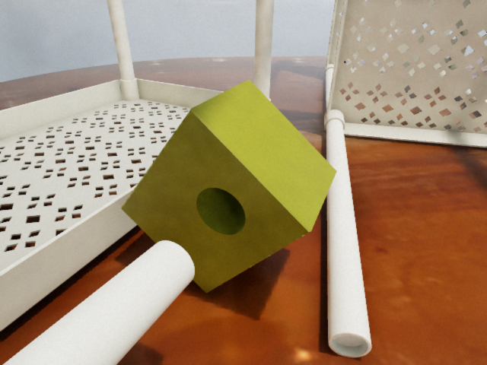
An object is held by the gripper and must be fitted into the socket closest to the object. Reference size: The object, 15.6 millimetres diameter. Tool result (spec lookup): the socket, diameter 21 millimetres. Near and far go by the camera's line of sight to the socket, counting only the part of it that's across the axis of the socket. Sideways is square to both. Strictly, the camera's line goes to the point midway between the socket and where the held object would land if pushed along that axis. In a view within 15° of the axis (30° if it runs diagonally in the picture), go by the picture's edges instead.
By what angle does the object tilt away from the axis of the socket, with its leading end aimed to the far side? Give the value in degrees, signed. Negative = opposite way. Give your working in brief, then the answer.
If it were straight, the object would be seen about 58° from end-on
It's seen about 51° from end-on
Its tail end leans 58 - 51 = 7° to the near side, so its leading end points to the far side
Final answer: 7
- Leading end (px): (173, 262)
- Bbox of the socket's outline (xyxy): [196, 187, 245, 234]
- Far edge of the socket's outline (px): (207, 225)
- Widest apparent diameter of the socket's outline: 56 px
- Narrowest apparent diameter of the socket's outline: 39 px
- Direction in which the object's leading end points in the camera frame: [0.40, -0.34, 0.85]
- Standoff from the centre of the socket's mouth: 29.1 mm
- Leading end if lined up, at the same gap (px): (174, 263)
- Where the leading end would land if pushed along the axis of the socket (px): (219, 211)
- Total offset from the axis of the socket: 0.4 mm
